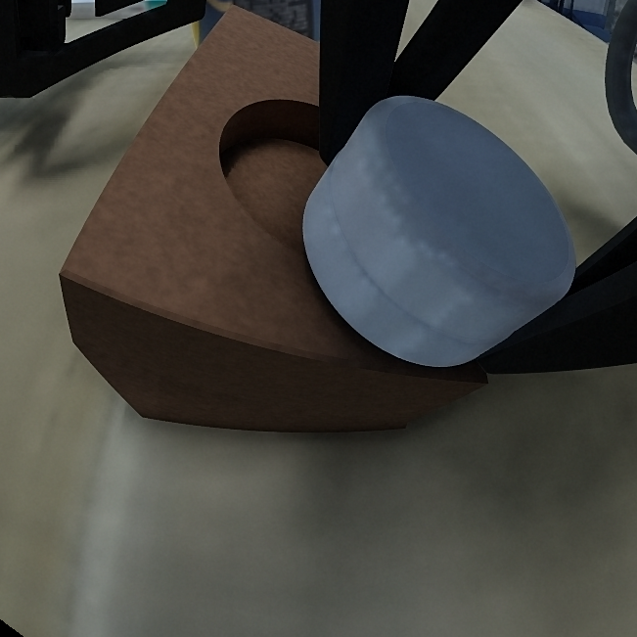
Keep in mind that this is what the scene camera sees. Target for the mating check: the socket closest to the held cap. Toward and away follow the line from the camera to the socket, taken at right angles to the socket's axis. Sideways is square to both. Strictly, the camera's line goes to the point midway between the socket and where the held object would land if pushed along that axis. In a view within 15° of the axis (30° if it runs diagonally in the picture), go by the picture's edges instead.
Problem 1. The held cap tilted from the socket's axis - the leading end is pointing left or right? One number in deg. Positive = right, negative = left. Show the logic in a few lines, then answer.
Leading end at [411, 257]
20 mm back along its center line: [486, 182]
If it were straight, that would be at [484, 181]
The difference has a component of 1.5 px right
At about 6.59 px/mm, that's 1.5 / 6.59 = 0.2 mm
Its back end leans asin(0.2 / 20) = 1° that way, so its leading end points left
=> -1

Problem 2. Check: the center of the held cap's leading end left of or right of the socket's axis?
Right

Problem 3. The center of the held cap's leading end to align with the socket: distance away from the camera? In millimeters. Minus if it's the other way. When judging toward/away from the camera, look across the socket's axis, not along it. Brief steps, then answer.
Leading end at [411, 257], socket at [327, 171]
Gap along the axis ≈ 2.7 mm
Pushed straight in, it lands at [403, 265]
Its miss has a component of 27.1 px toward the camera
Scale that way ≈ 3.47 px/mm
Offset = 27.1 / 3.47 = 7.8 mm
=> 7.8
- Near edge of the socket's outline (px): [262, 228]
